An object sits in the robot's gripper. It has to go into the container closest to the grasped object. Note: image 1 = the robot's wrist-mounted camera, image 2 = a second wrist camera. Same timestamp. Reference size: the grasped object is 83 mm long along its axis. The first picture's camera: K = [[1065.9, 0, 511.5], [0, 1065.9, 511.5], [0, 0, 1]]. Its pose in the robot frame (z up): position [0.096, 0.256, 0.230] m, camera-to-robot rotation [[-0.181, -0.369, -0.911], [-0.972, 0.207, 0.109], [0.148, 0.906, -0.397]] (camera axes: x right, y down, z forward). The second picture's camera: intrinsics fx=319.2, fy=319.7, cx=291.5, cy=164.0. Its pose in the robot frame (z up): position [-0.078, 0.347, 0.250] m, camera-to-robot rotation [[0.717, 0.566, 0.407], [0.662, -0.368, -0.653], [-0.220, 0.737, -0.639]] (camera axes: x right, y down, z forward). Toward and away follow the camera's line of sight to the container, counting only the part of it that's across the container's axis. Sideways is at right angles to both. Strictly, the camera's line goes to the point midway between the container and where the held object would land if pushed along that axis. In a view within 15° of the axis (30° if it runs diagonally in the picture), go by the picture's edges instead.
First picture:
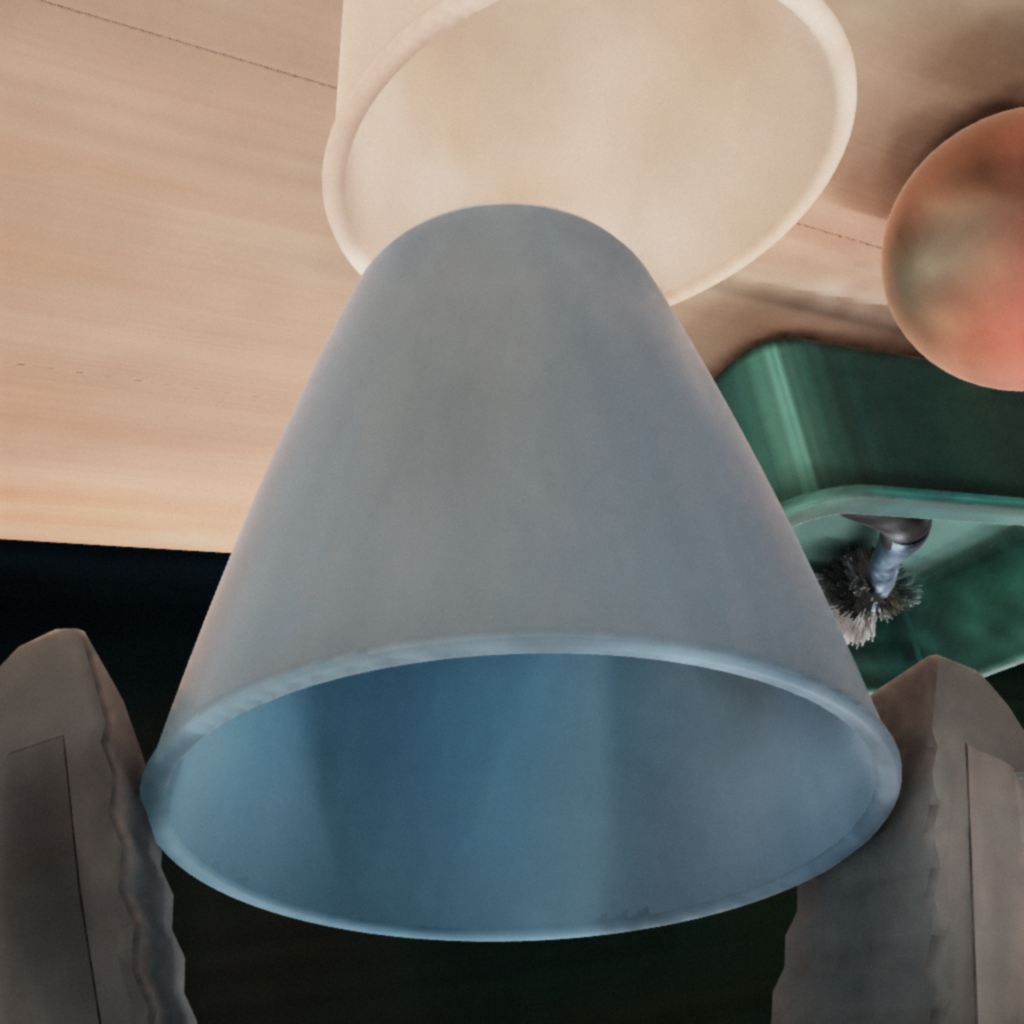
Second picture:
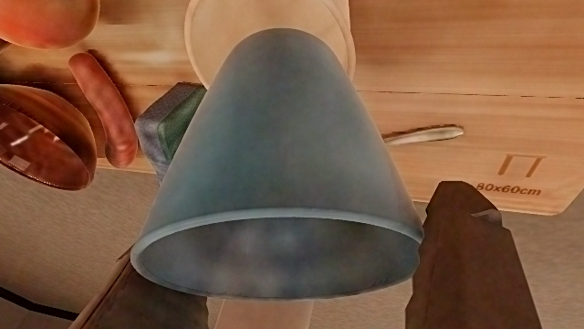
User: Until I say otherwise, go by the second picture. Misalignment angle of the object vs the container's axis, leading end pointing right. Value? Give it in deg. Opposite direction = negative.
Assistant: -15.7

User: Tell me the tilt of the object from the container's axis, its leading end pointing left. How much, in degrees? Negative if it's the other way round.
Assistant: +15.7

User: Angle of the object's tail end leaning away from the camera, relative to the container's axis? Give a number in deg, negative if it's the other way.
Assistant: +1.2

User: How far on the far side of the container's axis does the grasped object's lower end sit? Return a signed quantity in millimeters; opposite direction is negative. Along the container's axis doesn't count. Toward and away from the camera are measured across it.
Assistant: -15.8
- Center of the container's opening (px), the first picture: (589, 186)
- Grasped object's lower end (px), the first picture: (504, 325)
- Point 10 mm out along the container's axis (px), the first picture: (600, 233)
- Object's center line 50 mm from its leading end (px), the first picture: (513, 588)
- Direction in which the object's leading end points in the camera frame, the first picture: [-0.03, -0.79, 0.61]
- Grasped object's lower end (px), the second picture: (282, 76)
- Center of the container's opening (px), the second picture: (266, 62)
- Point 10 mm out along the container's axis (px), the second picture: (261, 73)
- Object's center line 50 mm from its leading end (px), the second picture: (283, 176)
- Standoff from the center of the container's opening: 25.6 mm
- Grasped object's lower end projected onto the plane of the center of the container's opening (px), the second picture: (295, 46)
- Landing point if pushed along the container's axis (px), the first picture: (482, 198)

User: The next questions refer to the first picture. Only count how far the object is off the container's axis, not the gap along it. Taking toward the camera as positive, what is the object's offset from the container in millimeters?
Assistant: 3.1 mm

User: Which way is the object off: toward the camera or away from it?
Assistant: Toward the camera, 3.1 mm.

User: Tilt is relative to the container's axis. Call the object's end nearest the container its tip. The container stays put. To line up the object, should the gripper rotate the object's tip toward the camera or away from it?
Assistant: Rotate the tip 15.1° toward the camera.
